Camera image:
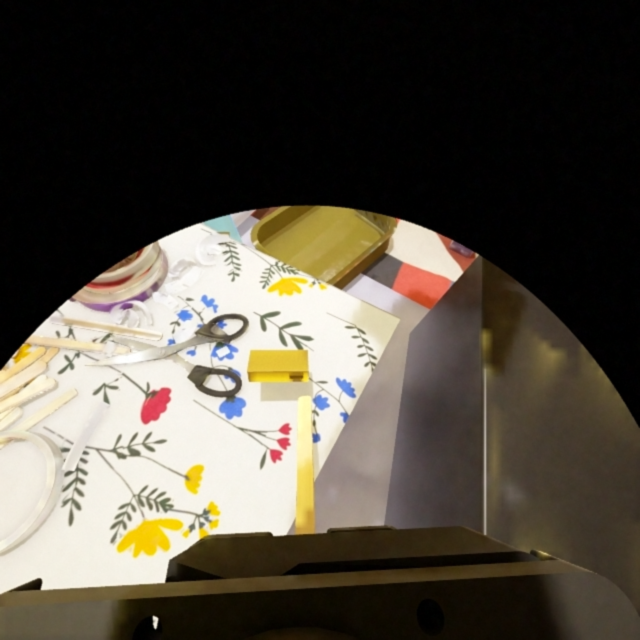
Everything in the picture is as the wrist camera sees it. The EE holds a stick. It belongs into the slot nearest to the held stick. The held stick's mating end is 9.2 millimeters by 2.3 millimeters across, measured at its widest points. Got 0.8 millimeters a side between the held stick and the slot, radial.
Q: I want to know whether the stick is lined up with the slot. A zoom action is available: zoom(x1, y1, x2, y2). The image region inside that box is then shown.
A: zoom(250, 340, 350, 440)
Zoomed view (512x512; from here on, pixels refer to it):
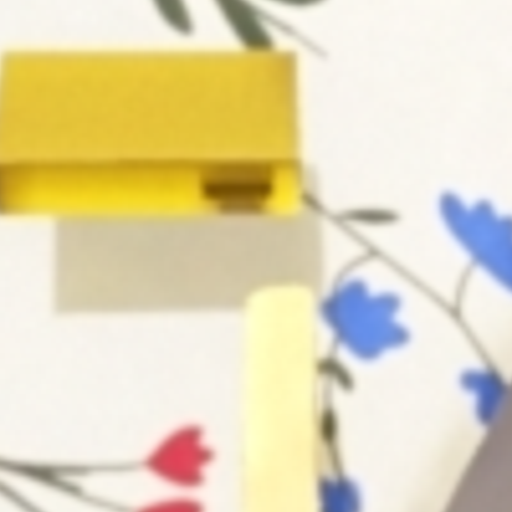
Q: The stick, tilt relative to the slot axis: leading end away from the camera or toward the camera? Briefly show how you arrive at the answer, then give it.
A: If it were straight, the stick would be seen about 57° from end-on
It's seen about 49° from end-on
Its back end leans 57 - 49 = 8° toward the camera, so its leading end points away from the camera
So: Away
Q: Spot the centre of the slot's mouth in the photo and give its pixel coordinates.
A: (238, 189)
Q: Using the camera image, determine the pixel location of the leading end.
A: (280, 292)
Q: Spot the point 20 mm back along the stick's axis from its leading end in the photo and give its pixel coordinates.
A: (281, 415)
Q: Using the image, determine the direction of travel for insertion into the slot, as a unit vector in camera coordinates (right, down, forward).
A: [-0.06, -0.67, 0.74]
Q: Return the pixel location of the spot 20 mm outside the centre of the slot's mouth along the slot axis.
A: (237, 308)
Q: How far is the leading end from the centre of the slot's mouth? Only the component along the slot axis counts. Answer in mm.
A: 17.8 mm
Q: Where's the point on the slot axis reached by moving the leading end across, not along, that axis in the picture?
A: (237, 294)
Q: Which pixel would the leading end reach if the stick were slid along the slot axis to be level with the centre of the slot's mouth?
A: (278, 188)
